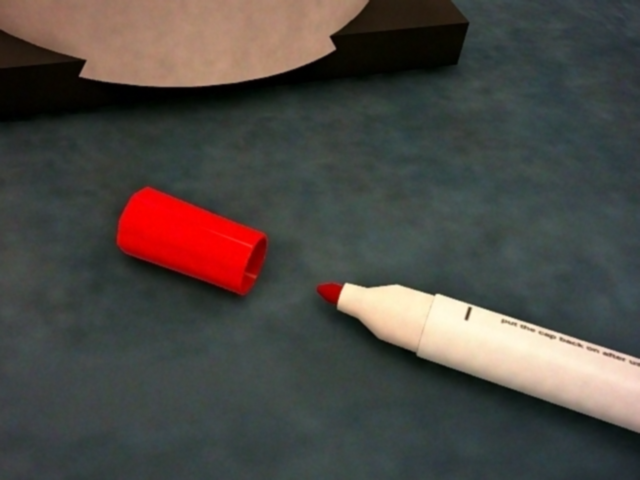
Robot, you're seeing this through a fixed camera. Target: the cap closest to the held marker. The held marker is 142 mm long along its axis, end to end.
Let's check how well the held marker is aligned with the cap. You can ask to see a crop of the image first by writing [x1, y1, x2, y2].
[190, 180, 450, 440]
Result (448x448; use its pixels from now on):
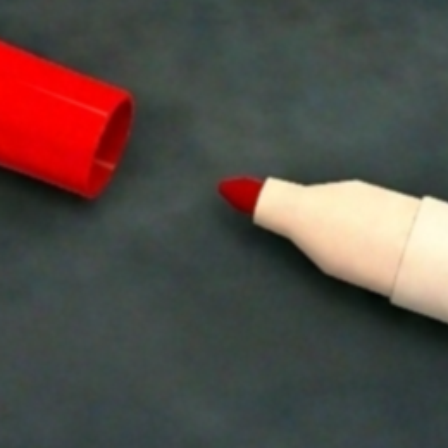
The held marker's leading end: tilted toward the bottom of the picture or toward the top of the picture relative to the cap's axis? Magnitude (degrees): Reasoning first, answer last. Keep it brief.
Leading end at (220, 186)
20 mm back along its center line: (362, 234)
If it were straight, that would be at (361, 239)
The difference has a component of 5.8 px toward the top of the picture
At about 7.66 px/mm, that's 5.8 / 7.66 = 0.8 mm
Its back end leans asin(0.8 / 20) = 2° that way, so its leading end points toward the bottom of the picture
Answer: 2 degrees down
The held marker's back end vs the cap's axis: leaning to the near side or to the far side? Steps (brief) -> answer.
If it were straight, the held marker would be seen about 81° from end-on
It's seen about 78° from end-on
Its back end leans 81 - 78 = 3° to the near side, so its leading end points to the far side
Answer: Near side
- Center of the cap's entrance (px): (111, 146)
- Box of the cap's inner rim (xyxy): [89, 100, 131, 192]
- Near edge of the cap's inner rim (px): (99, 141)
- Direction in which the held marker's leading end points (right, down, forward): [-0.93, -0.29, 0.23]
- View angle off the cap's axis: 76 degrees
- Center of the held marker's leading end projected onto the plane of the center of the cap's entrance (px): (111, 145)
